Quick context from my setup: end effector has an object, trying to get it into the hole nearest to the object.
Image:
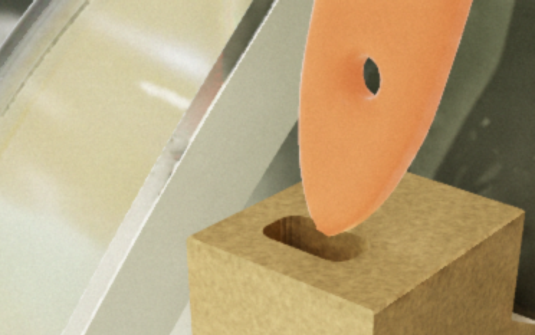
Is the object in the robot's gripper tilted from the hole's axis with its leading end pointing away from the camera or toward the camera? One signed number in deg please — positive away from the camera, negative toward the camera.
-1
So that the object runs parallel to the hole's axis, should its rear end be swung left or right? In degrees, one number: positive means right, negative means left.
-12
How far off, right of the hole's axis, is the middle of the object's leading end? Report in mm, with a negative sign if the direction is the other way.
2.5
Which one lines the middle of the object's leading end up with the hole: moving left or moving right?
left
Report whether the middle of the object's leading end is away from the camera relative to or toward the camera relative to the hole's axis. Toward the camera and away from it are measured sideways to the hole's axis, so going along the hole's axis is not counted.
toward
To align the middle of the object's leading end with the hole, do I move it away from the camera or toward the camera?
away
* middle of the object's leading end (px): (331, 230)
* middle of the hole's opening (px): (316, 237)
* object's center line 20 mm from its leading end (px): (361, 114)
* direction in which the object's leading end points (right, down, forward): [-0.27, 0.83, 0.49]
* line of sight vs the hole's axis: 63°
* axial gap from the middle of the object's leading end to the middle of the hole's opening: 2.6 mm
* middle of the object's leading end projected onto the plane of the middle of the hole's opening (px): (331, 245)
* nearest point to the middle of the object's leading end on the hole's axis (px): (316, 223)
